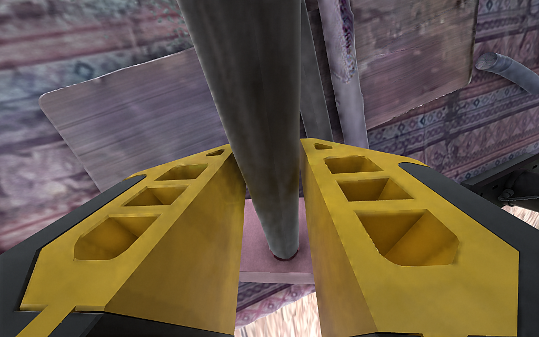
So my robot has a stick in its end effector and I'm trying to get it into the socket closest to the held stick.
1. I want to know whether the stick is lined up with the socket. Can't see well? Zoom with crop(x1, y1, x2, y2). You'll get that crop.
crop(220, 120, 360, 260)
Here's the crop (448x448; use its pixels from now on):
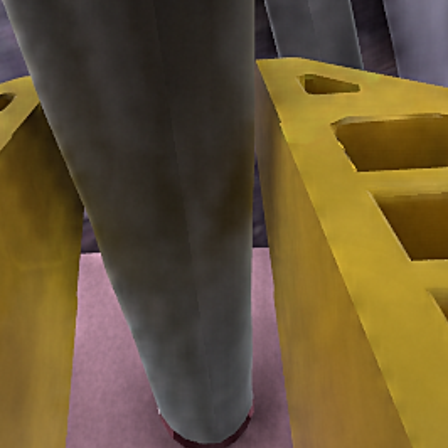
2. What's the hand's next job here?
Swing the stick's rear end 3.4 degrees away from the camera, pivoting on its leading end. Shift the stick 0.0018 m away from the camera. Then slide it straight in.
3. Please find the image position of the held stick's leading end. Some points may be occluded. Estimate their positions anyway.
(204, 392)
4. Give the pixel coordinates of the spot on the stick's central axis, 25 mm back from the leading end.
(197, 352)
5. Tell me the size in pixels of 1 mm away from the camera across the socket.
4.1
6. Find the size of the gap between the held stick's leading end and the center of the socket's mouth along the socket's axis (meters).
0.0093 m
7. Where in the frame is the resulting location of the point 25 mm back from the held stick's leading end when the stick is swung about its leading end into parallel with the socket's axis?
(193, 346)
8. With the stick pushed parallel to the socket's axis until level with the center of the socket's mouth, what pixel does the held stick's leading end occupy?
(207, 407)
